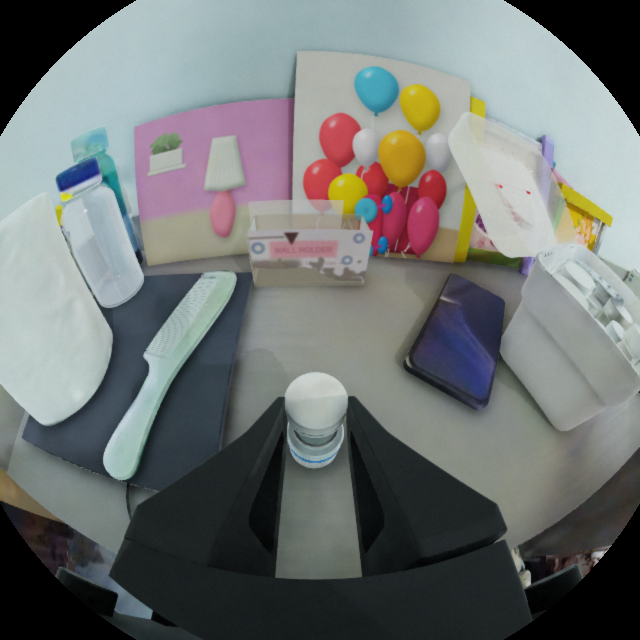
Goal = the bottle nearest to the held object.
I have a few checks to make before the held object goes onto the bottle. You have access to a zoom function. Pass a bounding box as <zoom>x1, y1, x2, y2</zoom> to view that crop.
<zoom>240, 350, 350, 460</zoom>
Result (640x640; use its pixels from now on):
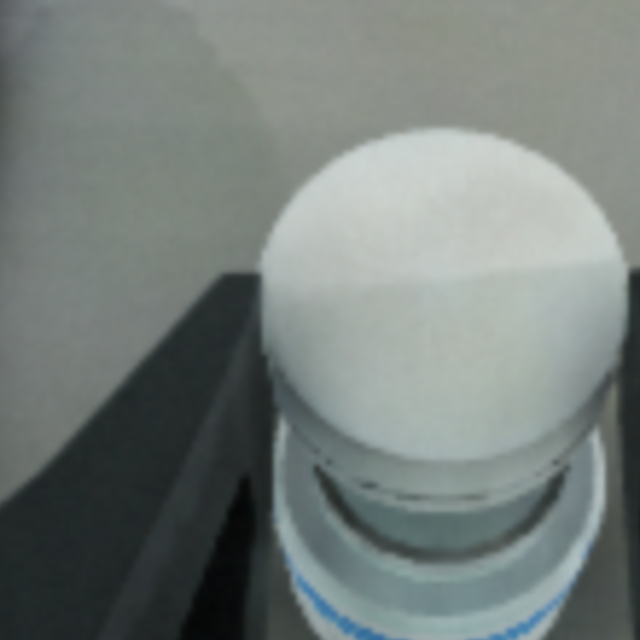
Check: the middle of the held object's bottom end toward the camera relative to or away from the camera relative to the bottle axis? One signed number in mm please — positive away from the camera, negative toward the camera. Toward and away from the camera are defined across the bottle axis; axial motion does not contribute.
5.7
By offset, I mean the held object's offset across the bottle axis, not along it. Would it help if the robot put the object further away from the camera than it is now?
No
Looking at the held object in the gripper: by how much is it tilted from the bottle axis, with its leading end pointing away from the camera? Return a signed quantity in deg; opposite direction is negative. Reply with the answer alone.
2
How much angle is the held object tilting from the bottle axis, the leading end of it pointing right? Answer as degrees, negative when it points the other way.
0
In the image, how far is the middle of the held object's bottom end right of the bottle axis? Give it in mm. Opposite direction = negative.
-0.6
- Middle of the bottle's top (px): [441, 441]
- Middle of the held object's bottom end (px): [440, 346]
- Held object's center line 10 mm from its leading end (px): [443, 297]
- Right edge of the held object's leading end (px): [615, 355]
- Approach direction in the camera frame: [-0.04, 0.68, 0.73]
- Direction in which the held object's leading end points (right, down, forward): [-0.04, 0.66, 0.75]
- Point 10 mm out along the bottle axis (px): [444, 398]
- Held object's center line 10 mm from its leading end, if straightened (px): [443, 293]
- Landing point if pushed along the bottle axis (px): [438, 377]
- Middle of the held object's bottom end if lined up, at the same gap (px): [443, 412]
